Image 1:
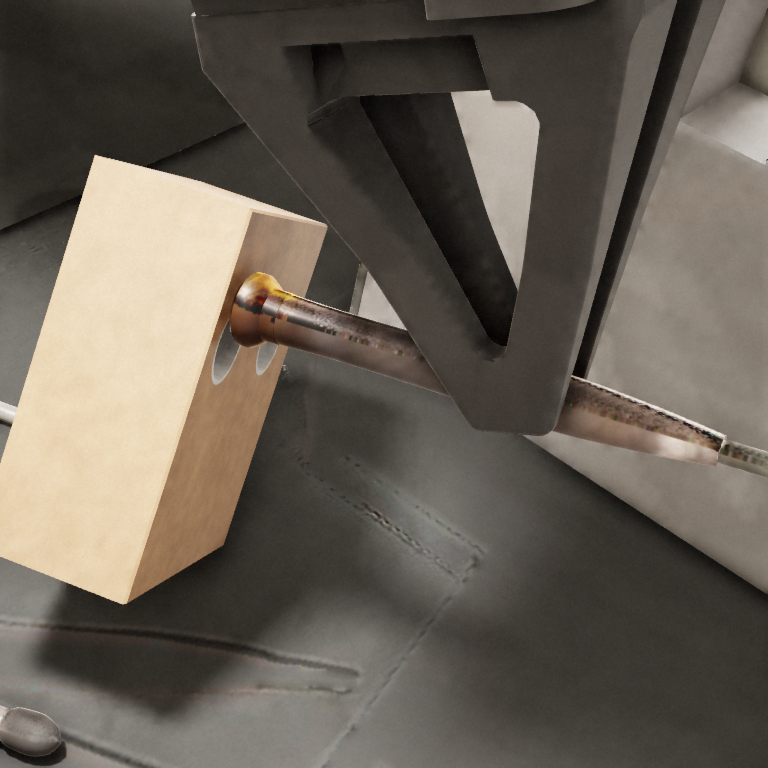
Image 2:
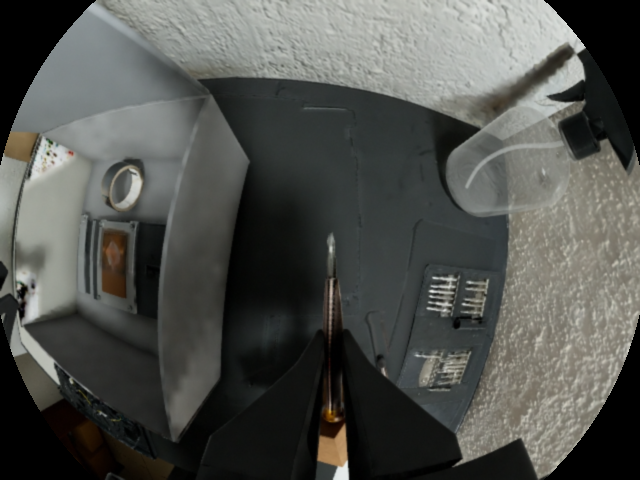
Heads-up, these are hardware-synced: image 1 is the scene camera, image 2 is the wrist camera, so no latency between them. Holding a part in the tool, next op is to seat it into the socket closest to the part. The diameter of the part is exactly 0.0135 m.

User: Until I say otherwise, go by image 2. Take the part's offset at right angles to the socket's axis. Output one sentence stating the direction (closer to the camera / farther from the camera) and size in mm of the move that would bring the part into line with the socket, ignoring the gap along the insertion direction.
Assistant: Move it 9 mm farther from the camera.
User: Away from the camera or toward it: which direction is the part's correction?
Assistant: Away from the camera.
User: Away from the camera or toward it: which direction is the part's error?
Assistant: Toward the camera.
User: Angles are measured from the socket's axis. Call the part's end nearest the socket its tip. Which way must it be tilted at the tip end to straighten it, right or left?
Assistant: right
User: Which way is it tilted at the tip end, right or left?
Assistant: left
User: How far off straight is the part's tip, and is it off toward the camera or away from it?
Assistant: 10°, away from the camera
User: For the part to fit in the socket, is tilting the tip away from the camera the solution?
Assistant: No
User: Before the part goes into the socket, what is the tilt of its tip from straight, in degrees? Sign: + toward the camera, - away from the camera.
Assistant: -10°
